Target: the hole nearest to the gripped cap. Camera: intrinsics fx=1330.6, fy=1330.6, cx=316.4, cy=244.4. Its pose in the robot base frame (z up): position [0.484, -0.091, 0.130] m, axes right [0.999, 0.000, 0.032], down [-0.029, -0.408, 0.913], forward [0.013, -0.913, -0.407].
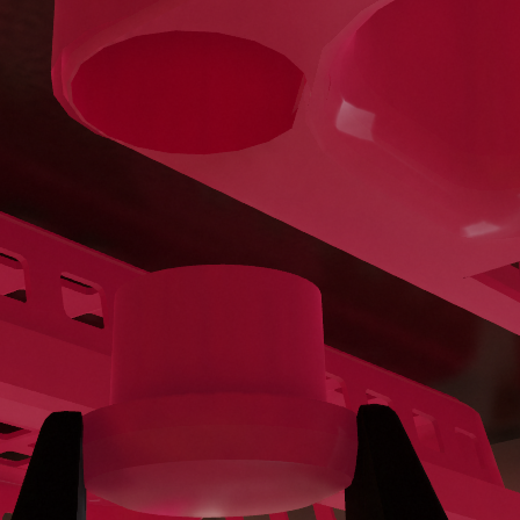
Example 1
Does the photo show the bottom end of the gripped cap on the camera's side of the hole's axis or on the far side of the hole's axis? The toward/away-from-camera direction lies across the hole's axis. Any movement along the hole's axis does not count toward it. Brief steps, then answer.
Leading end at (218, 298), hole at (192, 96)
Gap along the axis ≈ 15.1 mm
Pushed straight in, it lands at (218, 172)
Its miss has a component of 75.8 px away from the camera
Scale that way ≈ 4.56 px/mm
Offset = 75.8 / 4.56 = 16.6 mm
Final answer: far side
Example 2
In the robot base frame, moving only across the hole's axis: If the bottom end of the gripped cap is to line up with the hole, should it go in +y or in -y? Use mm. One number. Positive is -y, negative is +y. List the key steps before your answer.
Move right ≈ -2.7 mm, along [1.00, -0.08, 0.00]
Move away from the camera ≈ -16.6 mm, along [-0.08, -1.00, 0.00]
y: -2.7 × -0.08 + -16.6 × -1.0 = 16.8 mm
Final answer: -16.8
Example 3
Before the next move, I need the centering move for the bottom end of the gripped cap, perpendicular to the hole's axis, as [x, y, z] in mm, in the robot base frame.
[-1.4, 16.8, 0.0]
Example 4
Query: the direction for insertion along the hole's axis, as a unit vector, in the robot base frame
[0.00, 0.00, -1.00]
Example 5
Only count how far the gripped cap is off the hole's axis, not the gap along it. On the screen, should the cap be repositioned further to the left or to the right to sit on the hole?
It should be repositioned further to the left.
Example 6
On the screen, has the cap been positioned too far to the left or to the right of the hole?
It has been positioned too far to the right.
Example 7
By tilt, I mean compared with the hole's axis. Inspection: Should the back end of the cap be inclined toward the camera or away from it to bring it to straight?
The back end should be inclined 4° toward the camera.
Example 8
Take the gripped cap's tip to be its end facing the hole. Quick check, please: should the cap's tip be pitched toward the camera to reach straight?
No
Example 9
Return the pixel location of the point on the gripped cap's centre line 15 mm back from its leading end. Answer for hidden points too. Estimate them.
(219, 437)
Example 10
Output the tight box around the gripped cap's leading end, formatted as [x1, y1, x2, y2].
[114, 264, 320, 328]
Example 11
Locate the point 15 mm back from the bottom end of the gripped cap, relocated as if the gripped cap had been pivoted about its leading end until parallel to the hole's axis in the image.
(218, 434)
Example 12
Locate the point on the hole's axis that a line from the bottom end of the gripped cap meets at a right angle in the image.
(191, 234)
